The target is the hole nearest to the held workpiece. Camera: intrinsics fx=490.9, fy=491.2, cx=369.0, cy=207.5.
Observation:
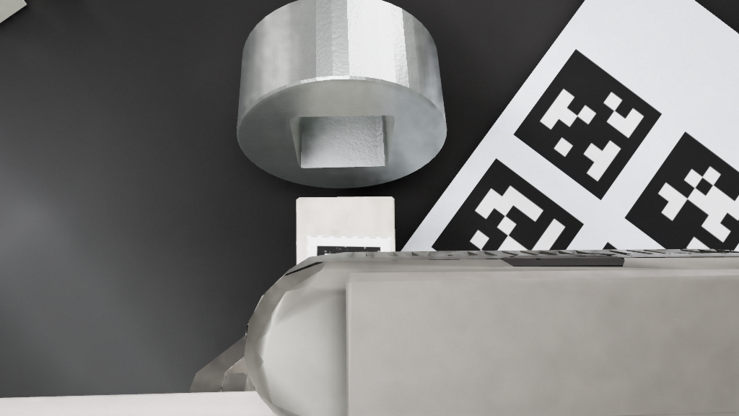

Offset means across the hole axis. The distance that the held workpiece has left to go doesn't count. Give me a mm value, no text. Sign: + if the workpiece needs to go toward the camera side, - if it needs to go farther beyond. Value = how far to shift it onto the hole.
5.4
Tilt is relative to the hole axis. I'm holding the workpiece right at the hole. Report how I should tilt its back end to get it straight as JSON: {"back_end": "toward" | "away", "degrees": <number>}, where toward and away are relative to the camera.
{"back_end": "toward", "degrees": 20}
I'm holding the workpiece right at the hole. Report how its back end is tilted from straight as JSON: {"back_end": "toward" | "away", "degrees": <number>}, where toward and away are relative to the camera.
{"back_end": "away", "degrees": 20}
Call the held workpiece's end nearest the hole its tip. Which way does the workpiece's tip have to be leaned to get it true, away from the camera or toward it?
Away
